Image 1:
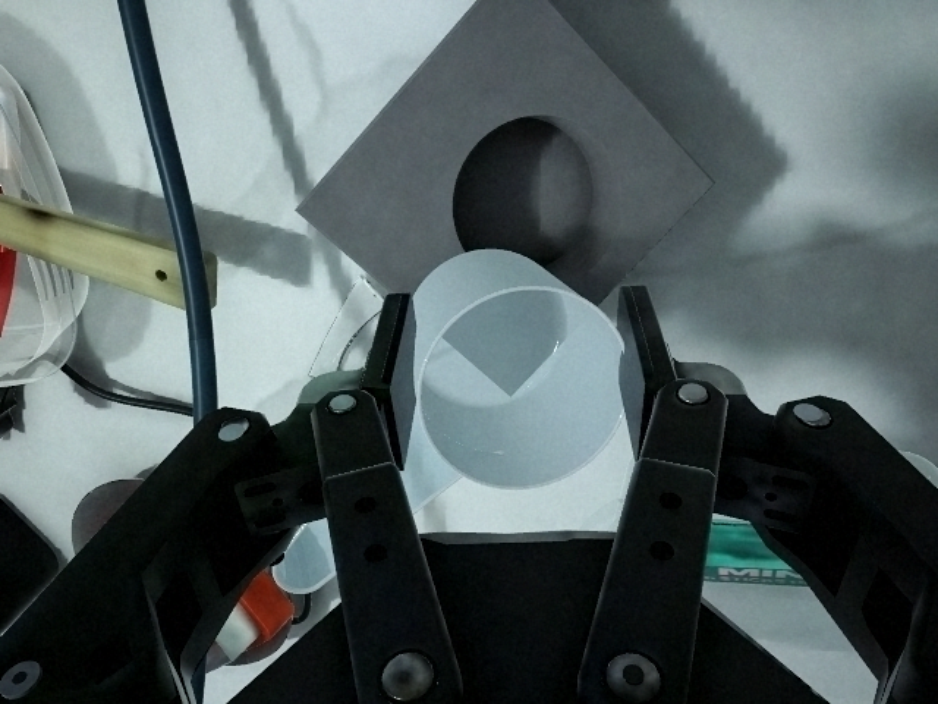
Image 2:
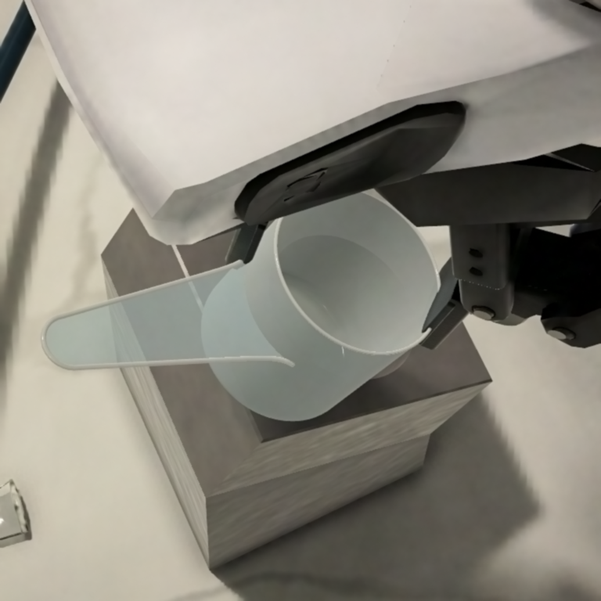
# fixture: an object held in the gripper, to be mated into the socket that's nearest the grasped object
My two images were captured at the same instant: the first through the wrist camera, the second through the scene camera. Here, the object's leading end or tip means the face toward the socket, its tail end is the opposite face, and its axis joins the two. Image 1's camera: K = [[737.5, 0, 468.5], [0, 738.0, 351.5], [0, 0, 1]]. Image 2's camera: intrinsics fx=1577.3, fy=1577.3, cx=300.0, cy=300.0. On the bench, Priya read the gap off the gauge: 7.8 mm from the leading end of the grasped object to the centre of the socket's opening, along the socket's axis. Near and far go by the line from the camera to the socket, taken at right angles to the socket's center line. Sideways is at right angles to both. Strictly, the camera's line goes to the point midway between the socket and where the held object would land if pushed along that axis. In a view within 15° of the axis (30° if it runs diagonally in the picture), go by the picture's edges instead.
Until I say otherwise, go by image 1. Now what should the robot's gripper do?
Swing the object's tail end 2 deg to the left and 2 deg toward the top of the picture, pivoting on its leading end. Shift the object 15.7 mm to the right and 32.3 mm toward the top of the picture. Then slide it straight in.
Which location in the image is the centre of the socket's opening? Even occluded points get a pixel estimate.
(538, 205)
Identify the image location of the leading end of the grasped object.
(485, 328)
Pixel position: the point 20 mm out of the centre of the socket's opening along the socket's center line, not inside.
(555, 213)
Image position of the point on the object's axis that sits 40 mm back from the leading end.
(518, 380)
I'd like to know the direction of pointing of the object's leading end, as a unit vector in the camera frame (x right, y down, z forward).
[-0.17, -0.32, 0.93]
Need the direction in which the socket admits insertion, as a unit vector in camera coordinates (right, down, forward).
[-0.13, -0.29, 0.95]
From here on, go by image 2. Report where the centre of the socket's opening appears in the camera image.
(343, 305)
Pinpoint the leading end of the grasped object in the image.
(273, 346)
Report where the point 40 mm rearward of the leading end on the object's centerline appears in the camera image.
(345, 280)
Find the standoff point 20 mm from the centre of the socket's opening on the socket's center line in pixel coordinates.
(376, 271)
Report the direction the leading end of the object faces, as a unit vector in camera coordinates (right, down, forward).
[-0.46, 0.44, 0.77]
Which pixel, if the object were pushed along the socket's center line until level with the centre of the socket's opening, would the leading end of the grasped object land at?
(261, 360)
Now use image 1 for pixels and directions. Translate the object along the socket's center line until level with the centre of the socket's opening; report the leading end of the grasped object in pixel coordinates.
(481, 321)
